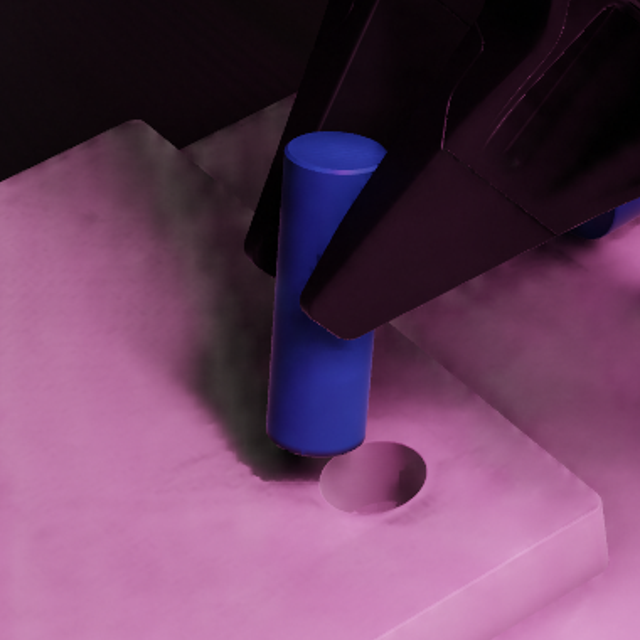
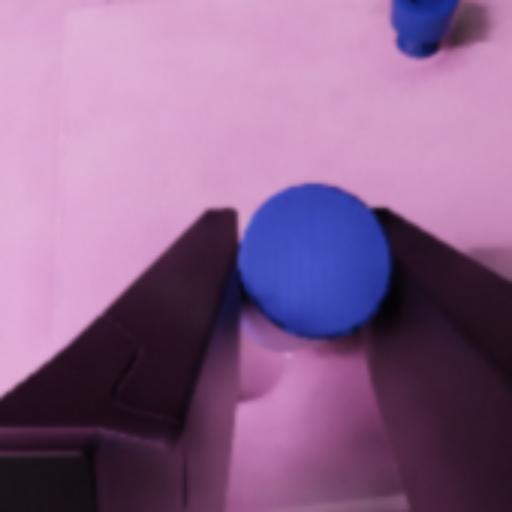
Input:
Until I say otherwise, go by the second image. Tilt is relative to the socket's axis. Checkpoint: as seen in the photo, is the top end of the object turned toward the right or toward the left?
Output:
right
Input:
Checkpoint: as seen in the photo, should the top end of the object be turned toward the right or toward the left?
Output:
left
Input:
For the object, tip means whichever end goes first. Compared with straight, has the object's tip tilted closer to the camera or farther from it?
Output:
Farther from the camera.
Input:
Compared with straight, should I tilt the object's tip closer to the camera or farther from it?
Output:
Closer to the camera.
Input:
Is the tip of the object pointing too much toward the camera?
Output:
No
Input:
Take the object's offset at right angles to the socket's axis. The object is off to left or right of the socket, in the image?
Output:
Right
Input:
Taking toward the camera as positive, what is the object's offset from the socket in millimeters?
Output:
-4.4 mm
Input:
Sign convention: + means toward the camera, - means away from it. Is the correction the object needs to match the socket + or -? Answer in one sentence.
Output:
The correction is +.
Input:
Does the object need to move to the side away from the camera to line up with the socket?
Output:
No
